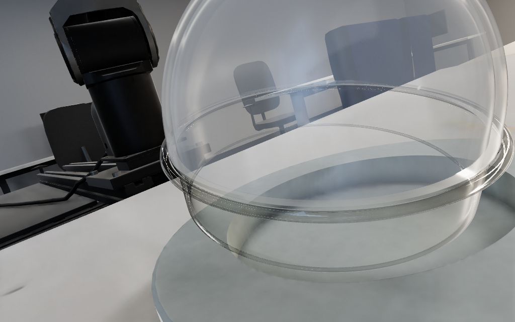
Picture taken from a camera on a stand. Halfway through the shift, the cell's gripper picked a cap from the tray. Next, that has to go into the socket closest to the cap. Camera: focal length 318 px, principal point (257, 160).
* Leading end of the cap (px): (319, 172)
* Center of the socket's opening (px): (354, 198)
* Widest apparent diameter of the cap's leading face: 291 px
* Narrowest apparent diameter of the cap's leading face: 149 px
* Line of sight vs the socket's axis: 68°
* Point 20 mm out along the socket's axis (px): (341, 139)
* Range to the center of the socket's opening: 10.8 cm
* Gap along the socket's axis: 13 mm
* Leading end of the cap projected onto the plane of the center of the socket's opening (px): (328, 210)
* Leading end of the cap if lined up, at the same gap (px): (346, 161)
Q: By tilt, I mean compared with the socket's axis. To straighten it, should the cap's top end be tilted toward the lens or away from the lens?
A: Away from the lens, 13 degrees.
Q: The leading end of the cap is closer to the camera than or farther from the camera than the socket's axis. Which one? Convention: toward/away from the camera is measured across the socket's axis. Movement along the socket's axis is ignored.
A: Closer
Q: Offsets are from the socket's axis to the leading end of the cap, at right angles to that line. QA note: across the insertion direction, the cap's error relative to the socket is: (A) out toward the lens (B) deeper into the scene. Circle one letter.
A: A
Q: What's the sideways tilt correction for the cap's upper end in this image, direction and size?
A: Left, 11°
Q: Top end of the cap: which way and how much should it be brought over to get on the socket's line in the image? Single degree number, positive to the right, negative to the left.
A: -11°
